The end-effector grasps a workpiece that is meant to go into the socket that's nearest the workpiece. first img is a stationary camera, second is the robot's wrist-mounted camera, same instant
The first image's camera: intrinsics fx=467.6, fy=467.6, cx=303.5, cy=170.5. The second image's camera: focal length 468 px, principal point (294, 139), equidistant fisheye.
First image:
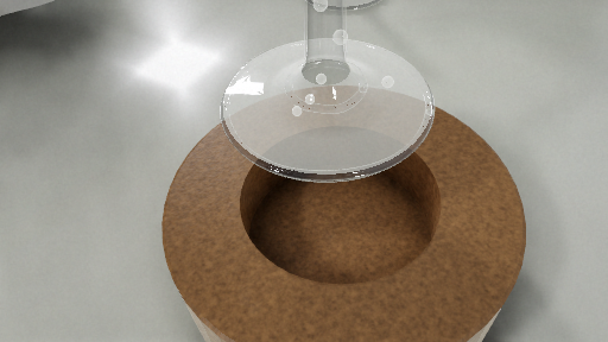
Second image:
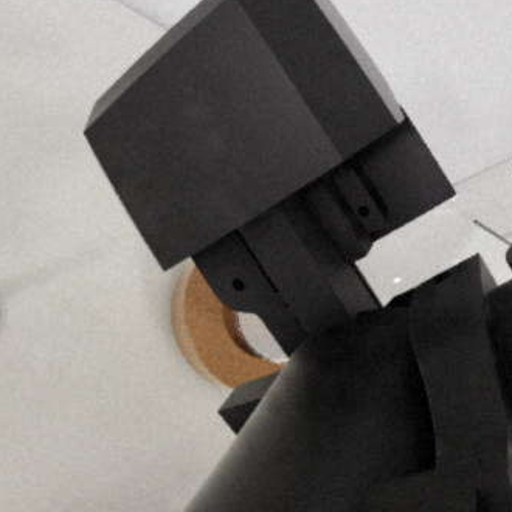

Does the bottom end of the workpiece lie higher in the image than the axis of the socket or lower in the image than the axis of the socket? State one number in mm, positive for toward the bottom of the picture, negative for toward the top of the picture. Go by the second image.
3.0
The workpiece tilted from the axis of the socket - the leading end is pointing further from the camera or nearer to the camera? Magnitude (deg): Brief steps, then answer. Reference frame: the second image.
Leading end at (281, 313)
50 mm back along its center line: (332, 303)
If it were straight, that would be at (332, 304)
The difference has a component of 0.1 px nearer to the camera
At about 1.79 px/mm, that's 0.1 / 1.79 = 0.1 mm
Its tail end leans asin(0.1 / 50) = 0° that way
Answer: 0 degrees
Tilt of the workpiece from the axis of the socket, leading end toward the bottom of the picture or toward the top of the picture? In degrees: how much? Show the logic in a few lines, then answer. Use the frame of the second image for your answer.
Leading end at (281, 313)
50 mm back along its center line: (332, 303)
If it were straight, that would be at (332, 304)
The difference has a component of 0.8 px toward the top of the picture
At about 2.13 px/mm, that's 0.8 / 2.13 = 0.4 mm
Its tail end leans asin(0.4 / 50) = 0° that way
Answer: 0 degrees
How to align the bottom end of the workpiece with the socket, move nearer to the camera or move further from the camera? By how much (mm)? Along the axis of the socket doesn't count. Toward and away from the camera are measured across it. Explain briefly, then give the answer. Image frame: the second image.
The second image: leading end at (281, 313), socket at (268, 310)
The first image: leading end at (326, 104), socket at (338, 193)
Let g be the gap along the axis, d the offset away from the second image's camera, and s the offset downward in the second image
s ≈ 3.0 mm
In the second image it looks 6.6 mm out along the axis: 0.46 g + 0.89 d - 0.01 s = 6.6
In the first image it looks 23.7 mm out along the axis: 0.63 g - 0.78 d - 0.06 s = 23.7
Solving: g = 28.7 mm, d = -7.4 mm
Answer: Further, 7.4 mm
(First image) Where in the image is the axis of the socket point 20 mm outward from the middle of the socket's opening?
(339, 147)
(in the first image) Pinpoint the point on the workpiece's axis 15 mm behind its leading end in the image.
(325, 56)
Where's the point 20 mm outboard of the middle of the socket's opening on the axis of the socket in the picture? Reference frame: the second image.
(284, 307)
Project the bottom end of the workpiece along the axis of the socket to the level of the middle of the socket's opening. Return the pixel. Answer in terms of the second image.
(258, 317)
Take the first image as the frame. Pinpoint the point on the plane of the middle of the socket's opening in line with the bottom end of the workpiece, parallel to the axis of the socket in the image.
(327, 176)
